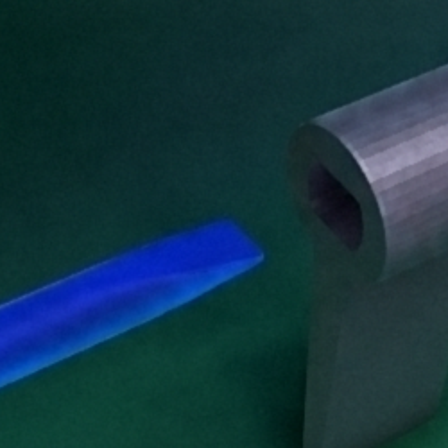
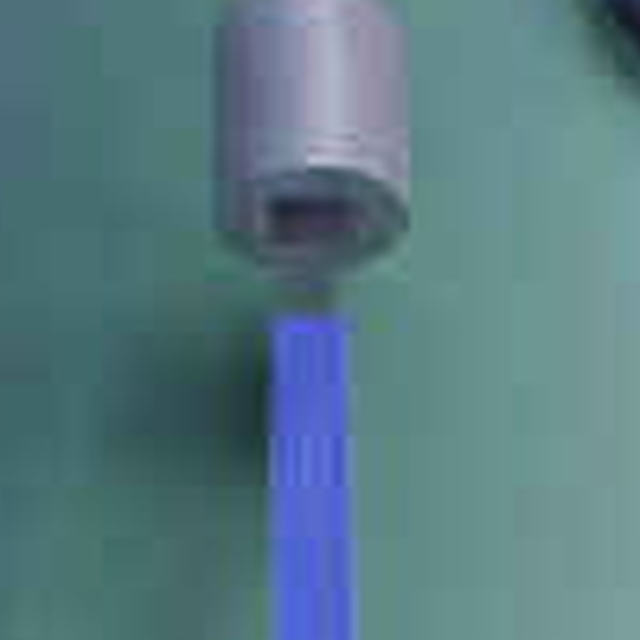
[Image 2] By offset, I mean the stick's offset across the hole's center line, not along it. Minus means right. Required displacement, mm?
-1 mm
